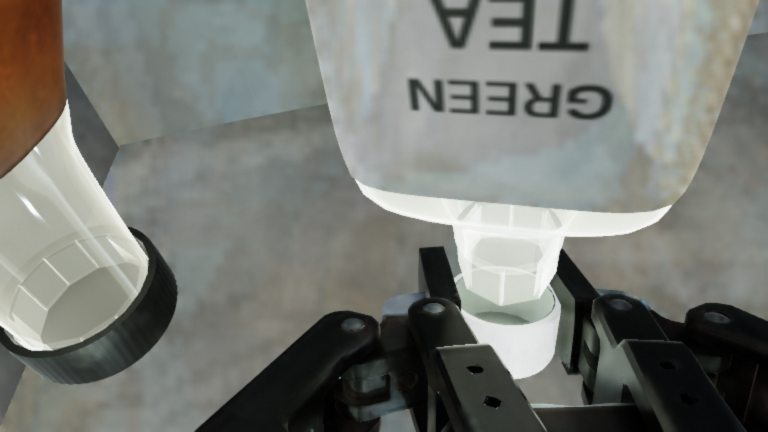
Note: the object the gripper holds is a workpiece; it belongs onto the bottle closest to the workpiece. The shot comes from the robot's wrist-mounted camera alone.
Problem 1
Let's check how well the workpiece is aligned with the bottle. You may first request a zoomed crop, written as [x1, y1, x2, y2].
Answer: [410, 200, 610, 400]
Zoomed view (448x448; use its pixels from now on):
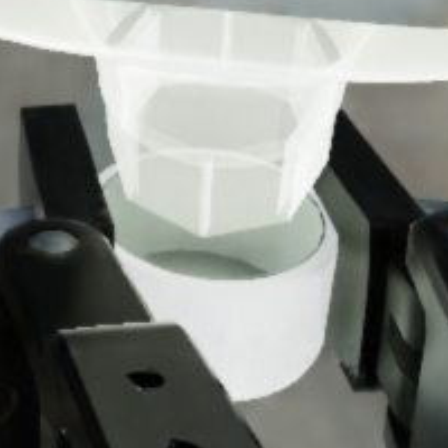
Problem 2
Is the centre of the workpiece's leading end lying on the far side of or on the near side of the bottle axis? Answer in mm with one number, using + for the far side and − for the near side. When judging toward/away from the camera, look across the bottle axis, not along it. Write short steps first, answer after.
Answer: Leading end at (209, 211), bottle at (215, 147)
Gap along the axis ≈ 9.1 mm
Pushed straight on, it lands at (211, 167)
Its miss has a component of 20.1 px to the near side
Scale that way ≈ 6.92 px/mm
Offset = 20.1 / 6.92 = 2.9 mm
Answer: -2.9
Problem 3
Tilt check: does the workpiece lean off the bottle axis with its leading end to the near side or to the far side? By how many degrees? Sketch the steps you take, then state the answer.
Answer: Leading end at (209, 211)
10 mm back along its center line: (202, 279)
If it were straight, that would be at (206, 256)
The difference has a component of 26.3 px to the near side
At about 6.87 px/mm, that's 26.3 / 6.87 = 3.8 mm
Its tail end leans asin(3.8 / 10) = 22° that way, so its leading end points to the far side
Answer: 22° to the far side
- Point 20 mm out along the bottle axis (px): (209, 241)
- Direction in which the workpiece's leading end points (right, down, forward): [-0.01, -0.90, -0.43]
